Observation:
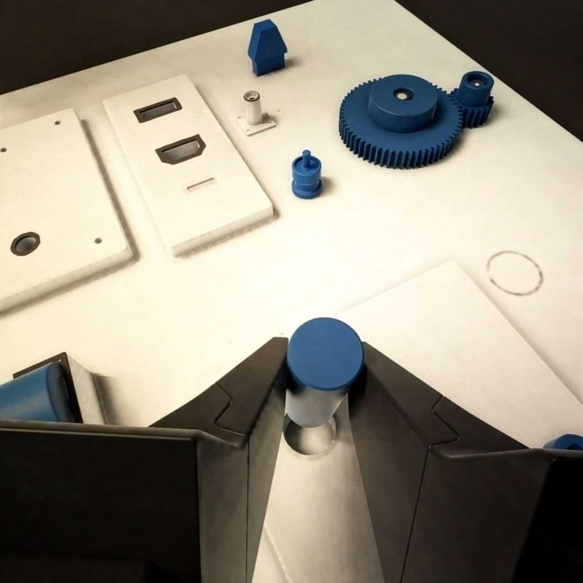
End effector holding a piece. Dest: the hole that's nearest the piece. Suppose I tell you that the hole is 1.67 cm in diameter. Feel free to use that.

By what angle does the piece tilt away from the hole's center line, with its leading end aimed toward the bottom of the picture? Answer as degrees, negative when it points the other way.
-5
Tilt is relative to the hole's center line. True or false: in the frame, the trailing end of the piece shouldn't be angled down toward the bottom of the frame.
True
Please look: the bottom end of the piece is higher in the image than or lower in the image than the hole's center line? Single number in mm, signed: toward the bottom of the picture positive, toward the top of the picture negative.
-6.1
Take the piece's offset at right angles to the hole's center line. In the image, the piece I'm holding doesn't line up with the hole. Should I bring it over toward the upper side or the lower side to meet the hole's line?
lower
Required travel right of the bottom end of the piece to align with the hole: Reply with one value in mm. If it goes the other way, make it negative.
-0.4
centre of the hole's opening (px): [309, 427]
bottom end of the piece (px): [309, 401]
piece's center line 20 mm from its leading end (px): [315, 385]
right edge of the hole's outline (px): [335, 426]
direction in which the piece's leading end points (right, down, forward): [-0.03, 0.44, 0.90]
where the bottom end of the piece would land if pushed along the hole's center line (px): [309, 408]
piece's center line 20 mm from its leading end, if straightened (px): [310, 379]
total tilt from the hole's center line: 6°
